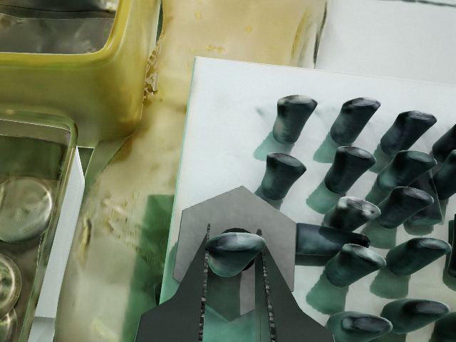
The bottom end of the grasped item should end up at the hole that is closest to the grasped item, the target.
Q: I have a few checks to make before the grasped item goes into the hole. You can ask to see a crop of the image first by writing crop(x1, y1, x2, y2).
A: crop(160, 190, 290, 320)
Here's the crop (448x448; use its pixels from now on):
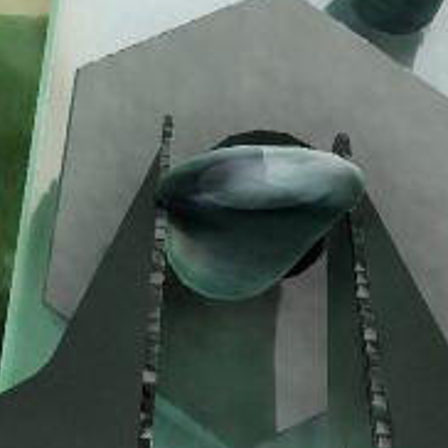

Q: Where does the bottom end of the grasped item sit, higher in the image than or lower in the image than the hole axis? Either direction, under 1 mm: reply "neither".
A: lower

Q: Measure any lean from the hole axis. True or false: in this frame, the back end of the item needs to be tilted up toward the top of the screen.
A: True

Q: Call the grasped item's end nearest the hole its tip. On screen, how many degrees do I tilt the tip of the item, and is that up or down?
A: 2°, down

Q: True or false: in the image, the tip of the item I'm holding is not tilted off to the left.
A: False

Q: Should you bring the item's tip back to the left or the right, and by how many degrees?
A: The right, 3°

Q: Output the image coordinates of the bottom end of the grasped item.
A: (228, 232)

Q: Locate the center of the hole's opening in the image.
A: (263, 203)

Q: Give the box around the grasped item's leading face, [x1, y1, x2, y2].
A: [163, 167, 293, 299]

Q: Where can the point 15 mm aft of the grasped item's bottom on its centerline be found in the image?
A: (249, 205)

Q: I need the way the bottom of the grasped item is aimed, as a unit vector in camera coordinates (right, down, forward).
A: [-0.10, 0.33, 0.94]

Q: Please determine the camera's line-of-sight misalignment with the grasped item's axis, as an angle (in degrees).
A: 9

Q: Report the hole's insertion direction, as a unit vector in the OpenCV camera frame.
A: [-0.05, 0.36, 0.93]

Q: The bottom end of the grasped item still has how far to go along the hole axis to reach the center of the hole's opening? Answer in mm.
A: Can't tell exactly when looking along the axis: about 0 to 12 mm. A side view would help.

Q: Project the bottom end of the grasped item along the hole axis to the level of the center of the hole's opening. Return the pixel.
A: (227, 237)

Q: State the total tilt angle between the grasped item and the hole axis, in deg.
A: 3
